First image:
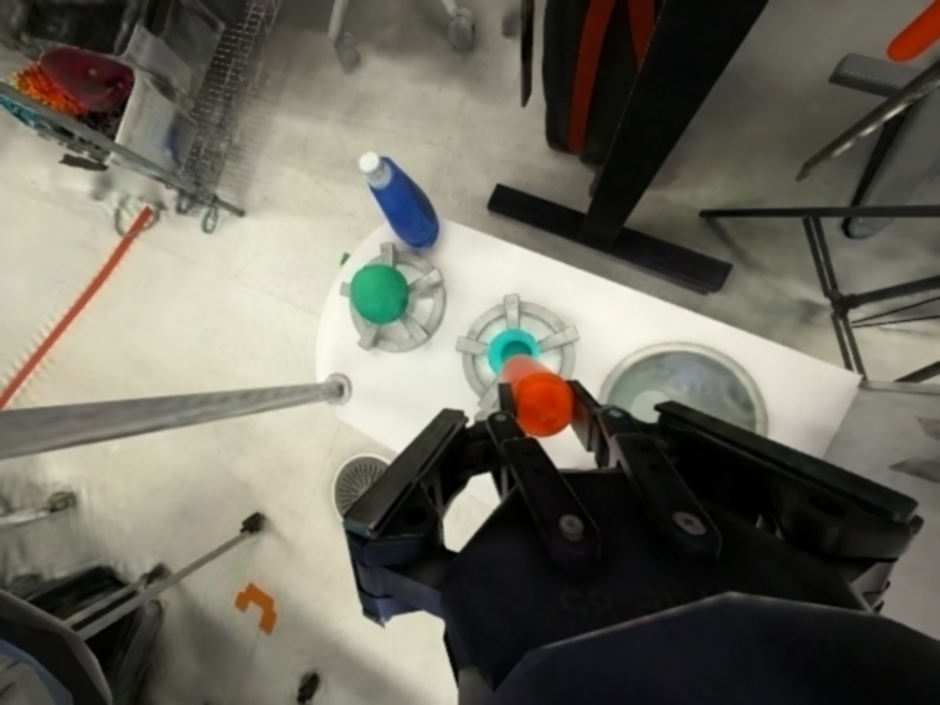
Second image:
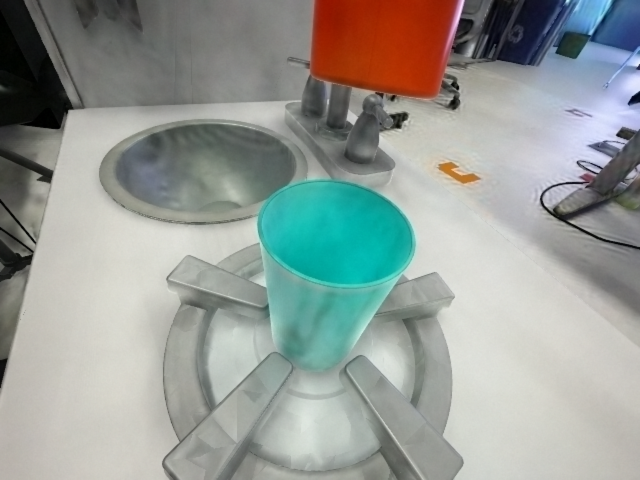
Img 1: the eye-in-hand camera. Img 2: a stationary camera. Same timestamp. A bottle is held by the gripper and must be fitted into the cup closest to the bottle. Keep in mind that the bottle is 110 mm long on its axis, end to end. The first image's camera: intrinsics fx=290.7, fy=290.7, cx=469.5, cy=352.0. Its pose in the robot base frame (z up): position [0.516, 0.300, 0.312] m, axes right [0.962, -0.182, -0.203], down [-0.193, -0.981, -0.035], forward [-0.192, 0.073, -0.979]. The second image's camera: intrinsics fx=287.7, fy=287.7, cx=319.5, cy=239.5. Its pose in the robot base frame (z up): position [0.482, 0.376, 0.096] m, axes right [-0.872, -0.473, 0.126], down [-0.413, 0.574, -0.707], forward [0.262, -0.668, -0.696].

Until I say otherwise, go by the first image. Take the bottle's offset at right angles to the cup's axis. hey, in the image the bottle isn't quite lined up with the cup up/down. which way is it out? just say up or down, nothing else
down
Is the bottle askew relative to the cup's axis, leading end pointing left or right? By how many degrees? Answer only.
Left, 7.1°
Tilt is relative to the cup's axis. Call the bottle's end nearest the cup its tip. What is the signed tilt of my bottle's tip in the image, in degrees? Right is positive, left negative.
-7.1°
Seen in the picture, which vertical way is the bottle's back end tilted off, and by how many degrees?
Down, 11.6°
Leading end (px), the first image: (521, 375)
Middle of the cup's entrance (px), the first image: (513, 354)
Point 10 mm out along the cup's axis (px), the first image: (512, 354)
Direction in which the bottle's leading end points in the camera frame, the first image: [0.07, -0.17, 0.98]
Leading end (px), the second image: (371, 88)
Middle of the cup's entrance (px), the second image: (337, 222)
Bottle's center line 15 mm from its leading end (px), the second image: (386, 21)
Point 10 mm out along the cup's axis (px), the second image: (343, 196)
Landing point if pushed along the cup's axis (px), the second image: (348, 188)
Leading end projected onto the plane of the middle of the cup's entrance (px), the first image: (522, 373)
